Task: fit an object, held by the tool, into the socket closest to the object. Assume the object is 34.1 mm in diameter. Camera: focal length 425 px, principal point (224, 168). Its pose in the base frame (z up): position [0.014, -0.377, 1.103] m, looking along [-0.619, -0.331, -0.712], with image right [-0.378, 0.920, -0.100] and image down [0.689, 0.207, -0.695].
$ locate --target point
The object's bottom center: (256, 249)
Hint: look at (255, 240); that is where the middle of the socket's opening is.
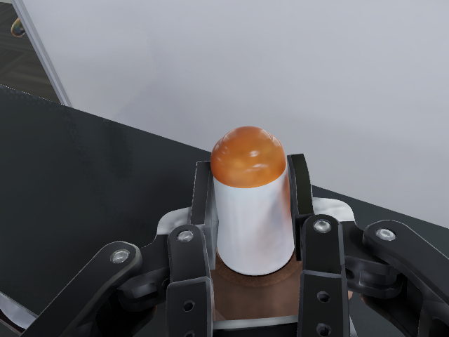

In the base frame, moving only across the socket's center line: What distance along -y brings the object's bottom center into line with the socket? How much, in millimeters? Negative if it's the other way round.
2.9

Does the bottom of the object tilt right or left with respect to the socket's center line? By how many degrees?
0°

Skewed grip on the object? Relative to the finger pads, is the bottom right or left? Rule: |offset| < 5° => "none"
none

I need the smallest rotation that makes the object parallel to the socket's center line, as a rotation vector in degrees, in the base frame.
[-4, 9, 0]

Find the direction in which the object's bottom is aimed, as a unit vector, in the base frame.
[0.15, 0.07, -0.99]

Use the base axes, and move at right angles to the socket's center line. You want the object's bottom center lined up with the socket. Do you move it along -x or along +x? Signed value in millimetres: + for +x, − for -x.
-6.8

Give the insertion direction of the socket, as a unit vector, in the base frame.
[0.00, 0.00, -1.00]

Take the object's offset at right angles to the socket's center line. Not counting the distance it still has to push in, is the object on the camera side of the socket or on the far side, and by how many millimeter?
On the camera side, 7.4 mm.

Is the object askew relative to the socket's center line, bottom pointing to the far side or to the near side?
near side

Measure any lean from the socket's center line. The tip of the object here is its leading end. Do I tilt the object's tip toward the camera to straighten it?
No.

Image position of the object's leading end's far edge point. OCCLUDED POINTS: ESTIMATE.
(254, 224)

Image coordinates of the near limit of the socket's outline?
(258, 276)

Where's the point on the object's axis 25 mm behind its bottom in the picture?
(252, 207)

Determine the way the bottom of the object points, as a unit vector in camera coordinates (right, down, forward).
[0.11, 0.80, 0.58]

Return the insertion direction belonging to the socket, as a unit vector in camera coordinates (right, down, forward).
[0.10, 0.69, 0.71]

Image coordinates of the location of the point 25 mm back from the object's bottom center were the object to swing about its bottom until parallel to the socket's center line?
(253, 214)

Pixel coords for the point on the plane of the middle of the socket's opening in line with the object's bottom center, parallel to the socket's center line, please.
(256, 254)
